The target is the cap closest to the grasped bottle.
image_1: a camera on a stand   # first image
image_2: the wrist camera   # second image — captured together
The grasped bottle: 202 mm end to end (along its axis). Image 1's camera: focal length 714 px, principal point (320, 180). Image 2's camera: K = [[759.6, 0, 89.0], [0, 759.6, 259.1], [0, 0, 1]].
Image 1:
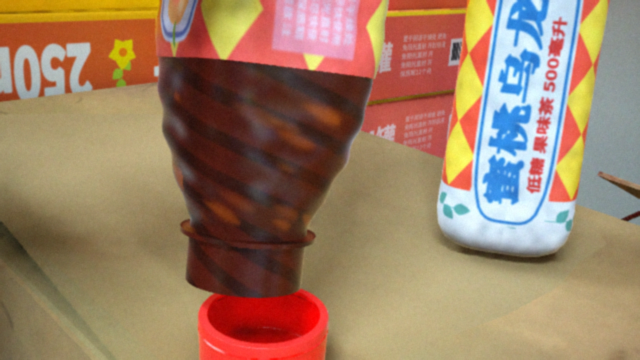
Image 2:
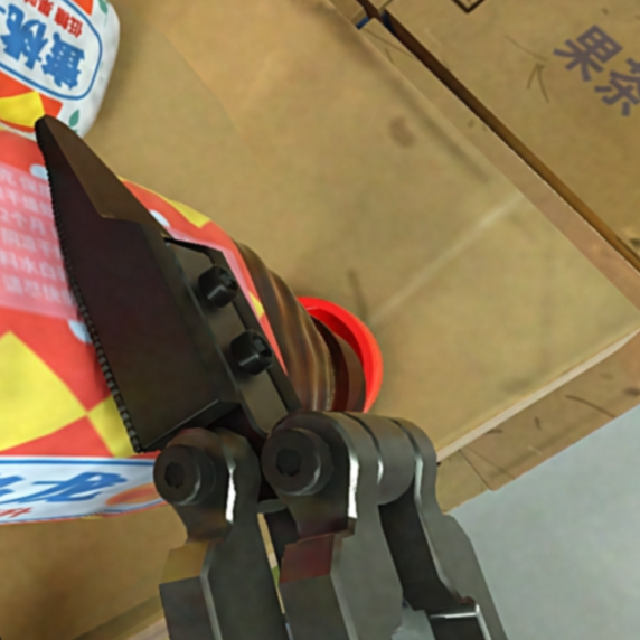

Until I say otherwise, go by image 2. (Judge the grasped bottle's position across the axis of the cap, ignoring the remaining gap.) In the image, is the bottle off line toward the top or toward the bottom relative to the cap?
Toward the bottom
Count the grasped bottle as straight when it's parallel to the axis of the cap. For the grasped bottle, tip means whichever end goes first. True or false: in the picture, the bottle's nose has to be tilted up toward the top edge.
True
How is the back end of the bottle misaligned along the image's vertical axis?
Tilted up
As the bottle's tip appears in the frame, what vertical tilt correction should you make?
Tip tilted up
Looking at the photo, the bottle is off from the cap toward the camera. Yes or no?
Yes
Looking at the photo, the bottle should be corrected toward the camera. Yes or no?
No
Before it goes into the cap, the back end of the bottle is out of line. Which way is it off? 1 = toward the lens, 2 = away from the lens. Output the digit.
2
